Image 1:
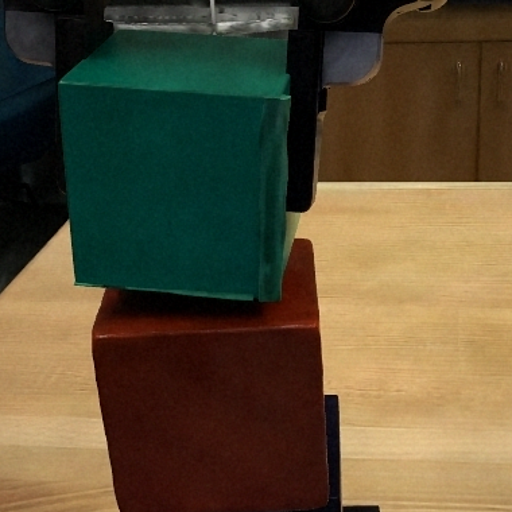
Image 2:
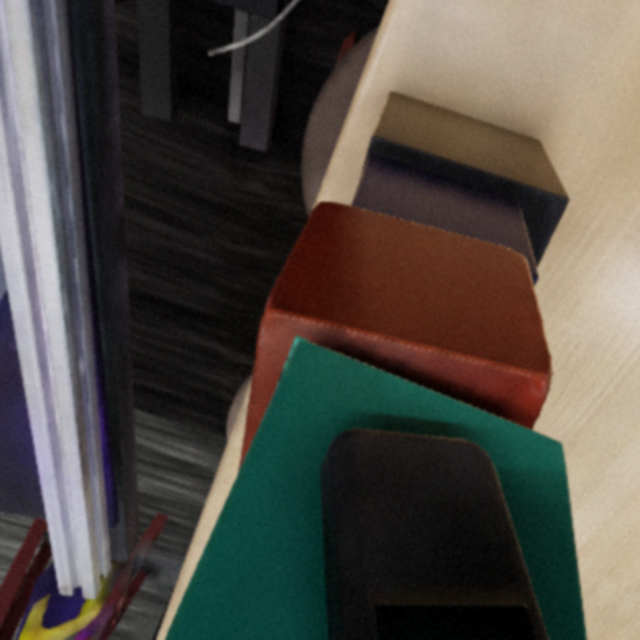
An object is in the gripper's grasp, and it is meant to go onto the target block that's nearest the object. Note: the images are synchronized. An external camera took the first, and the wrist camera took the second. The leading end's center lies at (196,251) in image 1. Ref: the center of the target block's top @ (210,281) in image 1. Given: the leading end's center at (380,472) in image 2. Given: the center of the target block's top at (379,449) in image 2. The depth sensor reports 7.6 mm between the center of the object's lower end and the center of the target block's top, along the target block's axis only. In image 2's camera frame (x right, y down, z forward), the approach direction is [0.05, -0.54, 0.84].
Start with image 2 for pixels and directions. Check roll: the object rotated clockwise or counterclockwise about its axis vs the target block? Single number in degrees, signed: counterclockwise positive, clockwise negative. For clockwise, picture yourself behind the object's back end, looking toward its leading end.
-8
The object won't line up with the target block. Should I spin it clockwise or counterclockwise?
Spin it 8° counterclockwise.
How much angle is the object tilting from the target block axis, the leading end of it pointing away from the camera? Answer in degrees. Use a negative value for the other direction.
-4
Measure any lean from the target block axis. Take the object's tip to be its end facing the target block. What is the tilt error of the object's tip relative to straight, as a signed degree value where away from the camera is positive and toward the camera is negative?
-4°
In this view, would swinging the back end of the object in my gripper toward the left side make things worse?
Yes
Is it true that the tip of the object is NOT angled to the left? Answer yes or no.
yes
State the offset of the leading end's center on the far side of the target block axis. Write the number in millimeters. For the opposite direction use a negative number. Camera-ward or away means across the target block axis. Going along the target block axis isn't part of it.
-3
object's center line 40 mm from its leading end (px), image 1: (192,82)
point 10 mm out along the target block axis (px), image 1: (206,241)
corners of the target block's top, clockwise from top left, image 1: (118,245), (313,235), (320,323), (86,335)
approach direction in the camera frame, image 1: [0.04, 0.89, 0.45]
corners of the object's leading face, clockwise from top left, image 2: (289,331), (566,439), (446,574), (229,498)
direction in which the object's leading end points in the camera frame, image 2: [0.13, -0.58, 0.81]
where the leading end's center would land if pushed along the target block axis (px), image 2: (384,440)
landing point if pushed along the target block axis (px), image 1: (199,280)
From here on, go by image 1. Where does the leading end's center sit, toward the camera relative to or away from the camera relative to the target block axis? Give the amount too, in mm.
away, 1 mm
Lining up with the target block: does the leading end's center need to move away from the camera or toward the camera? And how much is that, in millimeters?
toward, 1 mm
